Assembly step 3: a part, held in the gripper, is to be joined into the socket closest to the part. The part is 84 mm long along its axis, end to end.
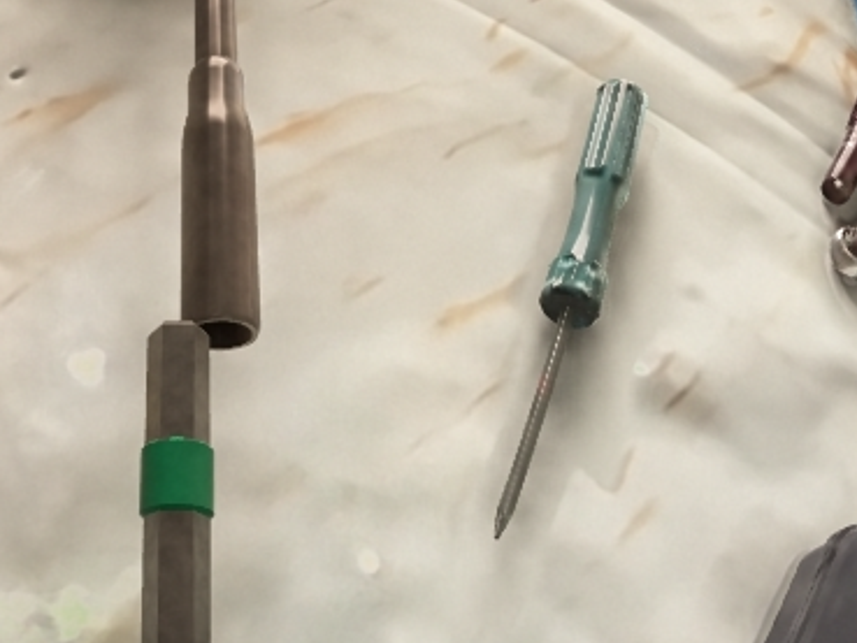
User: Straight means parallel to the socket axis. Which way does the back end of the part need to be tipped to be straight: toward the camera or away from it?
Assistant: The back end needs to be tipped away from the camera.
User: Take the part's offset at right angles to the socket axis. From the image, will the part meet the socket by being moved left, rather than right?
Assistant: No
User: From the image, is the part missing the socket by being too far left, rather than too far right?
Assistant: Yes
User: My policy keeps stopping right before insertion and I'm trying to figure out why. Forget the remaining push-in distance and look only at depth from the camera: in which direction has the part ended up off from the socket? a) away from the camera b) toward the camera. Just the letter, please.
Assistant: b
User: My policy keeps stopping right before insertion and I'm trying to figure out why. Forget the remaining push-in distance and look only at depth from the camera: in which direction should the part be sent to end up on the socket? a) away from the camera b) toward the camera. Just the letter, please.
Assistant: a
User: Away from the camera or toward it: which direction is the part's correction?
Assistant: Away from the camera.
